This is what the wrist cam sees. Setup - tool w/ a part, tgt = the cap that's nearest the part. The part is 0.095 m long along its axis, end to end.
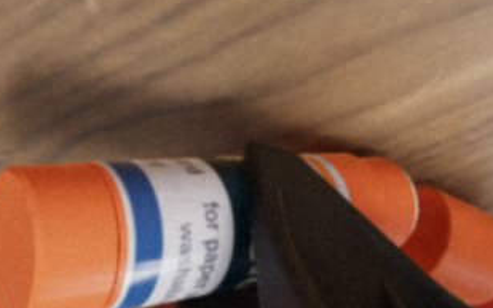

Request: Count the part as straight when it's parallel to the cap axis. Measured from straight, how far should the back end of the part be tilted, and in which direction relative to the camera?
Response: 13°, away from the camera
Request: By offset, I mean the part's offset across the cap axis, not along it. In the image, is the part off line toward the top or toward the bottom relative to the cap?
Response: Toward the top
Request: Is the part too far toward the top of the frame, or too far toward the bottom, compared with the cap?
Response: Too far toward the top
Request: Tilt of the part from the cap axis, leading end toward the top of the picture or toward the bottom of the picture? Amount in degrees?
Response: 19° up
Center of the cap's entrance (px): [412, 233]
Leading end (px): [386, 203]
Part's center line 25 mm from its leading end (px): [316, 211]
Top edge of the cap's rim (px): [428, 190]
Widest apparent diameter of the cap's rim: 92 px
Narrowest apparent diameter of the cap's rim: 65 px
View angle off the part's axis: 39°
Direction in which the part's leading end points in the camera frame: [0.75, 0.05, 0.66]
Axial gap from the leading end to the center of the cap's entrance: 12 mm
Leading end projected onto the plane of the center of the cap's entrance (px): [420, 217]
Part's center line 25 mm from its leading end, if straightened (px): [311, 171]
